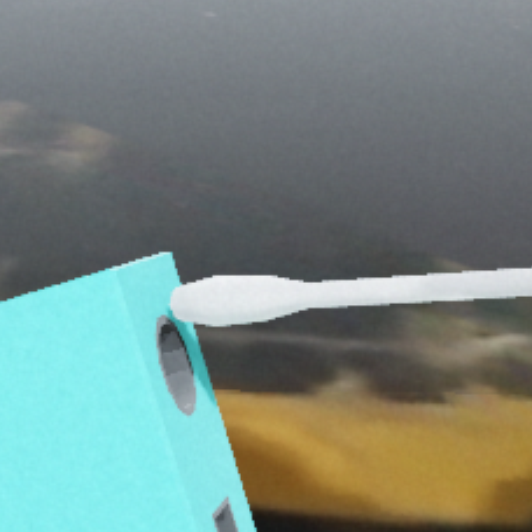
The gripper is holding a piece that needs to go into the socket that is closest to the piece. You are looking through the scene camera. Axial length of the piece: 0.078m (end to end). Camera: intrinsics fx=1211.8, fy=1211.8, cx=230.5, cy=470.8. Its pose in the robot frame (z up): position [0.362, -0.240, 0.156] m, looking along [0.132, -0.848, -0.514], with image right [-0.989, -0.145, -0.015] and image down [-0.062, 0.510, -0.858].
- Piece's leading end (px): (169, 304)
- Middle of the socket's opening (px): (176, 365)
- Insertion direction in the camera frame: [-0.93, 0.23, 0.27]
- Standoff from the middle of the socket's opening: 0.5 mm
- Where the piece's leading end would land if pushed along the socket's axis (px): (165, 305)

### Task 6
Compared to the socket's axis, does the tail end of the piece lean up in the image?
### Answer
No

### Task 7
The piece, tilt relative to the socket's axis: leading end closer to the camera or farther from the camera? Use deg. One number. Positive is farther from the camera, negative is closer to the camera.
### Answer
+15.4

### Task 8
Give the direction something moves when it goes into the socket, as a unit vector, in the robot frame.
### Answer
[0.95, 0.02, -0.33]

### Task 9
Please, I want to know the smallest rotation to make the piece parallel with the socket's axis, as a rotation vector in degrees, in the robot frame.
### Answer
[6, 5, 17]

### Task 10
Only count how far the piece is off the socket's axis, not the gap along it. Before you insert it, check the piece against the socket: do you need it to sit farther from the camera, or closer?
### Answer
Closer

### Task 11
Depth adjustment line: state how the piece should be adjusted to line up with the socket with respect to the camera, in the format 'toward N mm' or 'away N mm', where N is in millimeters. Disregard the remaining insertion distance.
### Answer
toward 2.1 mm

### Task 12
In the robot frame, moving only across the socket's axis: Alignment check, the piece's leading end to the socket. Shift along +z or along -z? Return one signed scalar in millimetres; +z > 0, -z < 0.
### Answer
-4.7

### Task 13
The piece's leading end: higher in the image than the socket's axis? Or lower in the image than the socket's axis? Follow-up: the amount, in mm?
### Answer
Higher, 6.1 mm

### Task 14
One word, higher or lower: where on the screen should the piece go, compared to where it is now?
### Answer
lower
